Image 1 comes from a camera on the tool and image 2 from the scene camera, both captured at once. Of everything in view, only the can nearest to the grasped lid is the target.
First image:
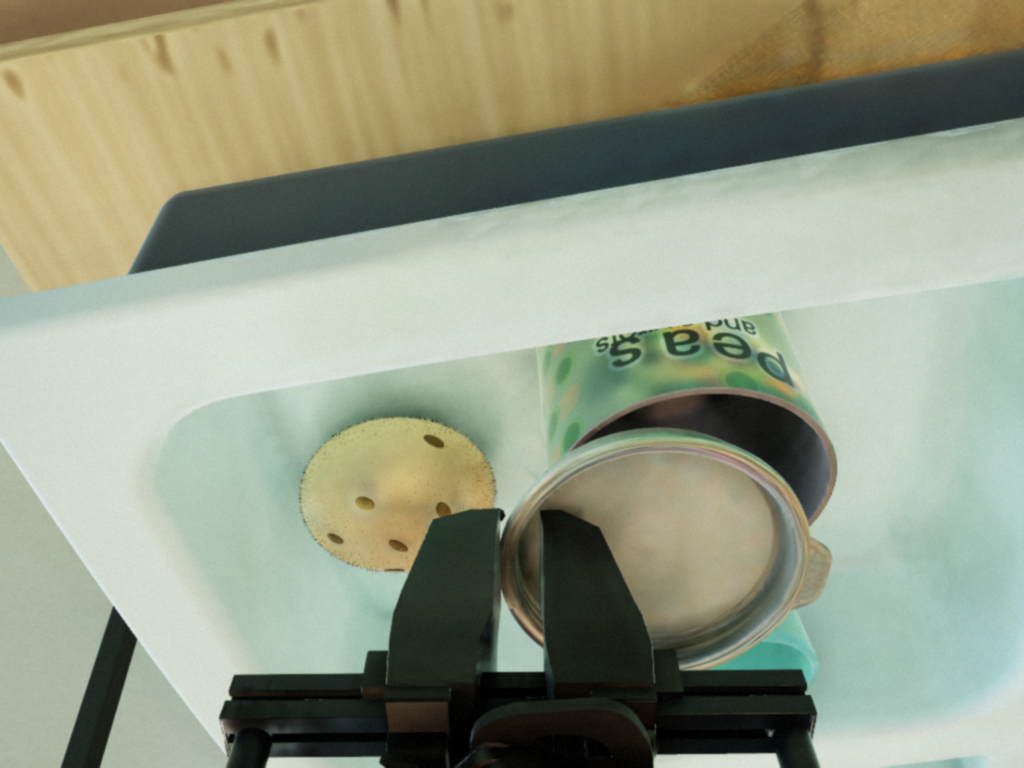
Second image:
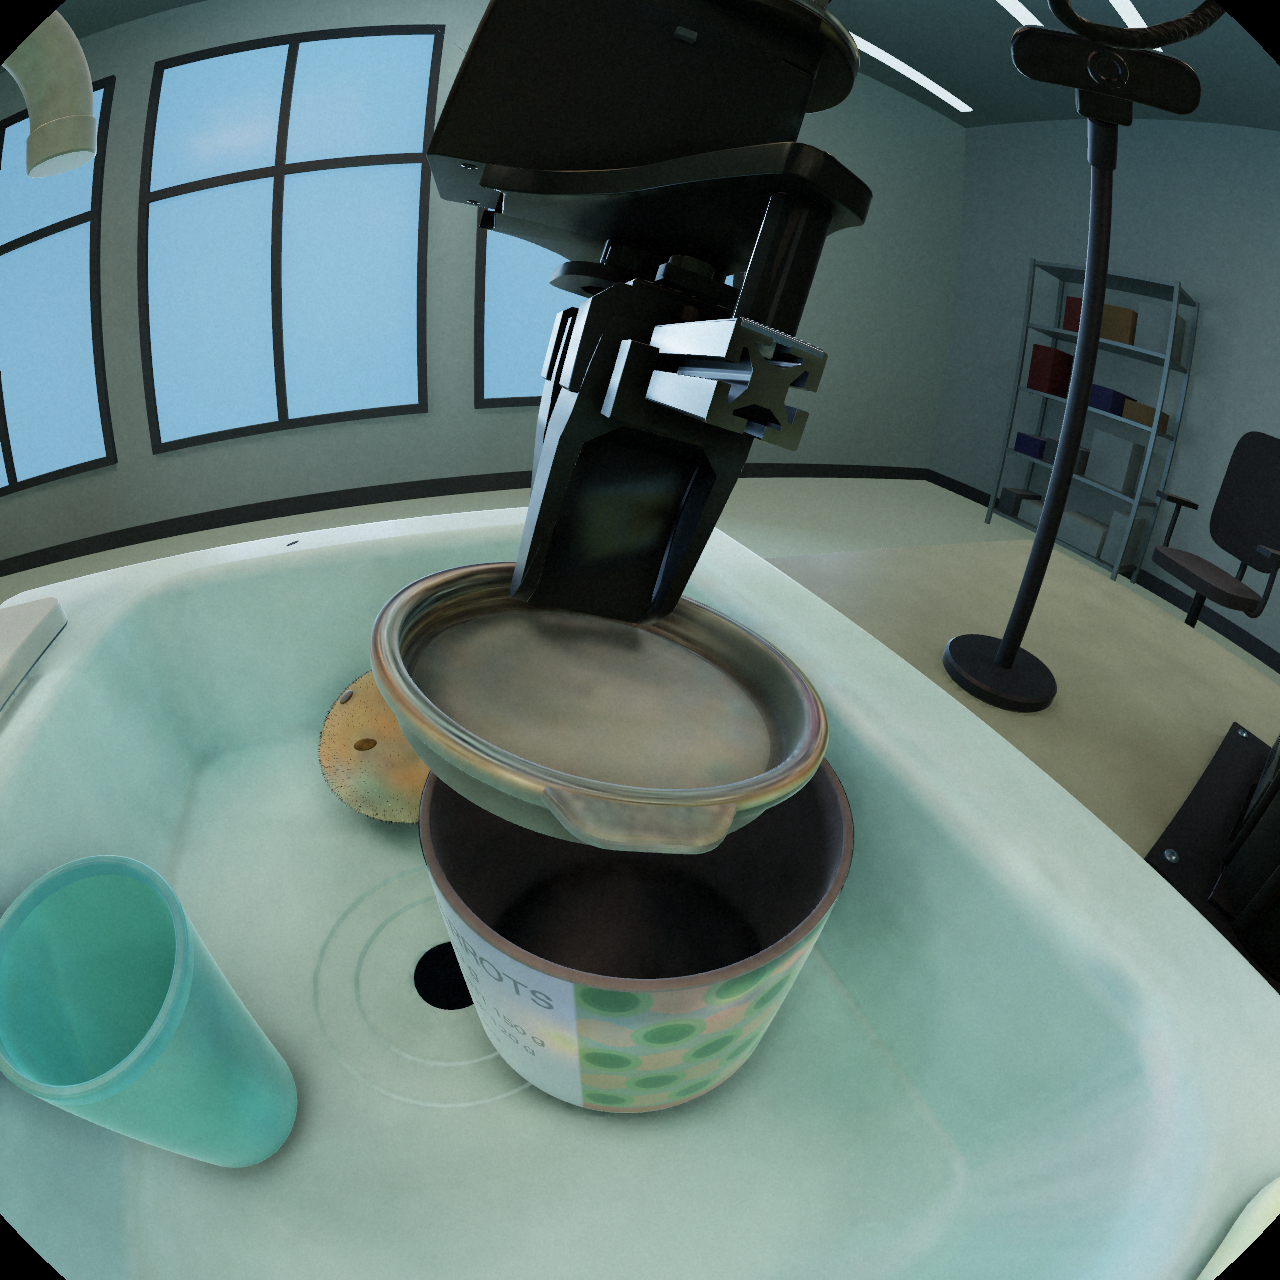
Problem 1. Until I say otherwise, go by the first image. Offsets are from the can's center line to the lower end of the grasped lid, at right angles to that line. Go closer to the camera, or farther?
Closer.
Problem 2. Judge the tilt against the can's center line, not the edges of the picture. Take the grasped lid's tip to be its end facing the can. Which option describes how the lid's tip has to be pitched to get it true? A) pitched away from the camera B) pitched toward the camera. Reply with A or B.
B
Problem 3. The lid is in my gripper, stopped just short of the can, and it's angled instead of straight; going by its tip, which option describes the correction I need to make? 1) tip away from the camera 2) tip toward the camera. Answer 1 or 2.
2
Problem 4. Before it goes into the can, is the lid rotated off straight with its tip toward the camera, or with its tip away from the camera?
It's rotated with its tip away from the camera.
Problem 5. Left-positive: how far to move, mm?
-11 mm
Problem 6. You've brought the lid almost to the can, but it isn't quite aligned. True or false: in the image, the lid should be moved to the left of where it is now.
False
